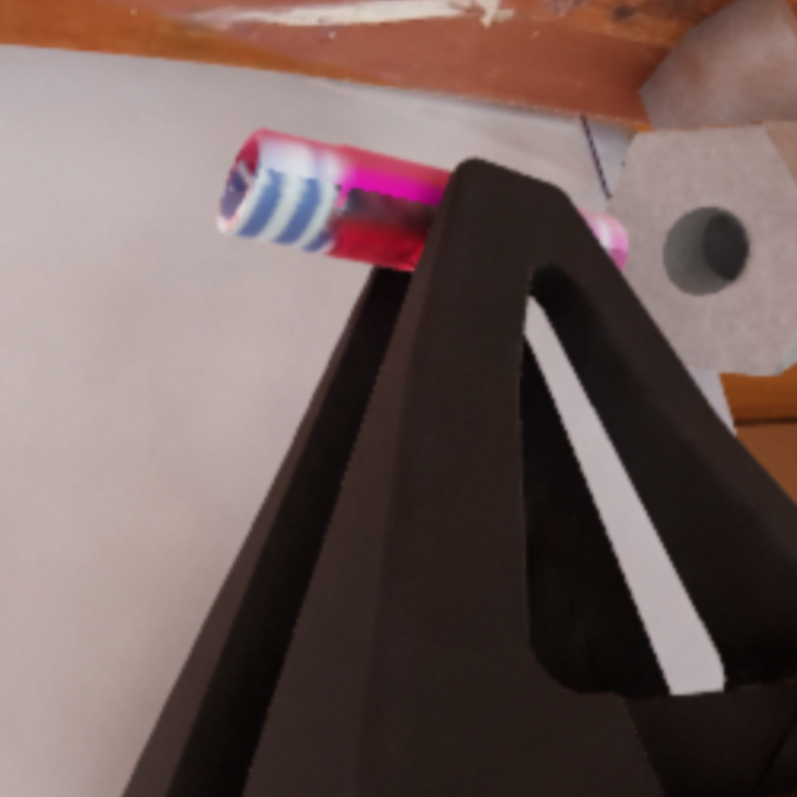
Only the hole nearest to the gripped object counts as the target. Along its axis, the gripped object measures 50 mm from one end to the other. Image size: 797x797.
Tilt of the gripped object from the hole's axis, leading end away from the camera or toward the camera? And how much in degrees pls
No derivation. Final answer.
Toward, 10 deg
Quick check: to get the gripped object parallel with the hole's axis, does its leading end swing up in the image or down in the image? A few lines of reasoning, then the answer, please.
Leading end at (597, 258)
50 mm back along its center line: (237, 179)
If it were straight, that would be at (295, 337)
The difference has a component of 177.8 px up in the image
At about 10.15 px/mm, that's 177.8 / 10.15 = 17.5 mm
Its rear end leans asin(17.5 / 50) = 20° that way, so its leading end points down in the image
Answer: Up
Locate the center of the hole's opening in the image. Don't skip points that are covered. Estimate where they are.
(704, 251)
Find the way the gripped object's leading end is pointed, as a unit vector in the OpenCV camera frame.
[0.82, 0.16, 0.55]
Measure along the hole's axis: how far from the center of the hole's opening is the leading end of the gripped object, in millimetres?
29.8 mm
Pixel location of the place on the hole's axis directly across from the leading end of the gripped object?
(603, 282)
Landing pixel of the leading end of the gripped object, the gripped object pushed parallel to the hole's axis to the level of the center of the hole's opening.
(699, 231)
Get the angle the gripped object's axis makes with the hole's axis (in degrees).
23 deg
